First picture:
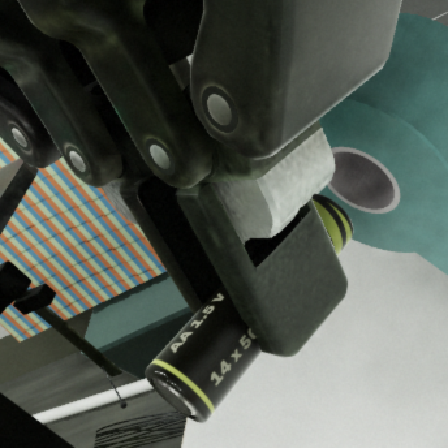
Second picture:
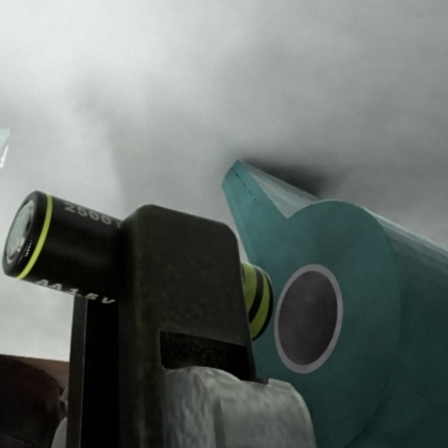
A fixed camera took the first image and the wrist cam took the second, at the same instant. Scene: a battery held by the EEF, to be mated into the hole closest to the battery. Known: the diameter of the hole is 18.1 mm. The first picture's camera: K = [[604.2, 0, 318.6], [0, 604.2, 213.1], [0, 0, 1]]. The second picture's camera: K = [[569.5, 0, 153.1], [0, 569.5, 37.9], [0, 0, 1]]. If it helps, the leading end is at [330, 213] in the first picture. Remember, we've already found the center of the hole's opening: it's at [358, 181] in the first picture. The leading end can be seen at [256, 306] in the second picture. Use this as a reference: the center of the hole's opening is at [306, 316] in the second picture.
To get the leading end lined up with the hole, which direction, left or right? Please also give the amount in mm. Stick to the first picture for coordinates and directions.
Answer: 1.3 mm right

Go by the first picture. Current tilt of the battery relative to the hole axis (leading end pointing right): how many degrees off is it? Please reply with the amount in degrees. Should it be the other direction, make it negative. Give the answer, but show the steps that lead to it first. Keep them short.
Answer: Leading end at [330, 213]
50 mm back along its center line: [175, 396]
If it were straight, that would be at [196, 413]
The difference has a component of 26.2 px left
At about 5.69 px/mm, that's 26.2 / 5.69 = 4.6 mm
Its rear end leans asin(4.6 / 50) = 5° that way, so its leading end points right
Answer: +5

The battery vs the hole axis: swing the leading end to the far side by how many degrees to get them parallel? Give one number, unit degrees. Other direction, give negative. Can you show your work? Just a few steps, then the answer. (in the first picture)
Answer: If it were straight, the battery would be seen about 58° from end-on
It's seen about 57° from end-on
Its rear end leans 58 - 57 = 1° to the near side, so its leading end points to the far side
Answer: -1

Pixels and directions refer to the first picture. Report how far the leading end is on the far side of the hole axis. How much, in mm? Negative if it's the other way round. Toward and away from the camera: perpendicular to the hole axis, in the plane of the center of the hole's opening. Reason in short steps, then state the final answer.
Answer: The first picture: leading end at [330, 213], hole at [358, 181]
The second picture: leading end at [256, 306], hole at [306, 316]
Let g be the gap along the axis, d the offset away from the first picture's camera, and s the offset to the right in the first picture
s ≈ -1.3 mm
In the first picture it looks 9.1 mm out along the axis: 0.81 g + 0.58 d = 9.1
In the second picture it looks 1.8 mm across the axis (down is positive): -0.94 d - 0.35 s = 1.8
Solving: g = 12.3 mm, d = -1.4 mm
Answer: -1.4
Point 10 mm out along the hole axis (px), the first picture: [338, 211]
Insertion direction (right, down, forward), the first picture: [0.48, -0.71, 0.52]
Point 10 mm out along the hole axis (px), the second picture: [266, 299]
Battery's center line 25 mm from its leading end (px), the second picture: [148, 271]
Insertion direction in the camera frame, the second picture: [0.86, 0.45, 0.25]
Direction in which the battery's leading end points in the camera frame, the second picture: [0.85, 0.41, 0.34]
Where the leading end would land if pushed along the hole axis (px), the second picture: [306, 326]
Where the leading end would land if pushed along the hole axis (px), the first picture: [356, 175]
